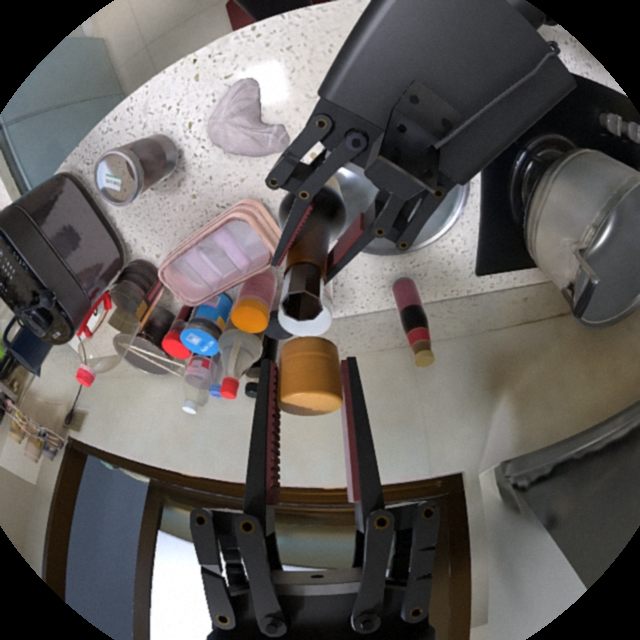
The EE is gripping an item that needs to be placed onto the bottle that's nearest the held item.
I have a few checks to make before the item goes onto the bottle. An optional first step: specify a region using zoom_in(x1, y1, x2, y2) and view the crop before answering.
zoom_in(240, 260, 400, 420)
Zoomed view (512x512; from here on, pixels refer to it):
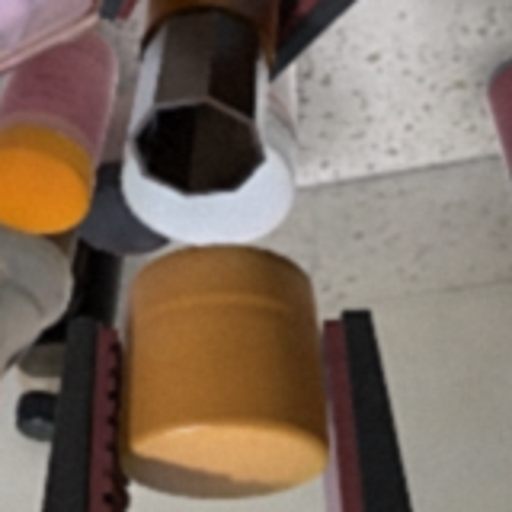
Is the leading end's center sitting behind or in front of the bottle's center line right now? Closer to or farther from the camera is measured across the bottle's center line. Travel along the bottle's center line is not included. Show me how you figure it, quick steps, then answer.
Leading end at [220, 297], bottle at [196, 150]
Gap along the axis ≈ 34.4 mm
Pushed straight on, it lands at [230, 160]
Its miss has a component of 6.5 px away from the viewer
Scale that way ≈ 3.54 px/mm
Offset = 6.5 / 3.54 = 1.8 mm
=> behind
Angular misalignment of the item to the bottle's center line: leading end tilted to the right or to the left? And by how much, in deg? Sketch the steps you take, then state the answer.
Leading end at [220, 297]
30 mm back along its center line: [224, 456]
If it were straight, that would be at [210, 451]
The difference has a component of 15.5 px to the right
At about 6.39 px/mm, that's 15.5 / 6.39 = 2.4 mm
Its tail end leans asin(2.4 / 30) = 5° that way, so its leading end points to the left
=> 5 deg left
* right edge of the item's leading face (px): [312, 298]
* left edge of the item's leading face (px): [126, 294]
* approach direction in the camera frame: [0.03, -0.73, 0.69]
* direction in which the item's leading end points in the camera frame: [-0.05, -0.77, 0.63]
